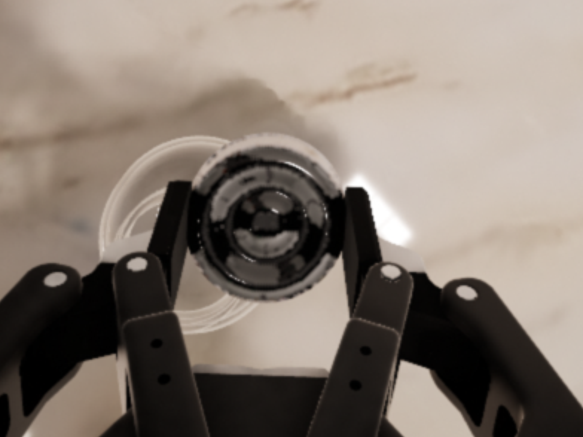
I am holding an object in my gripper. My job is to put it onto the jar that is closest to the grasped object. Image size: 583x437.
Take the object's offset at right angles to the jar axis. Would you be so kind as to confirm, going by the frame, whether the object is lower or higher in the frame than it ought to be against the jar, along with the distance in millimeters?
Higher, 19.2 mm
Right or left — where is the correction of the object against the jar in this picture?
Left
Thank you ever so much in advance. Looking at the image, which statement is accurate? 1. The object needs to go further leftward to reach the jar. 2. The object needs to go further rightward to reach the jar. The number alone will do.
1
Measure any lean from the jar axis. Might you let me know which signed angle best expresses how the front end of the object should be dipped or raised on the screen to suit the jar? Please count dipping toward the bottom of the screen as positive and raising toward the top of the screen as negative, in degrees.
+8.9°
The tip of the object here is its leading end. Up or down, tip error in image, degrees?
Up 8.9°
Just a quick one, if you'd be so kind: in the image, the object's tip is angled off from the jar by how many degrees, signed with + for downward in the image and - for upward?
-8.9°
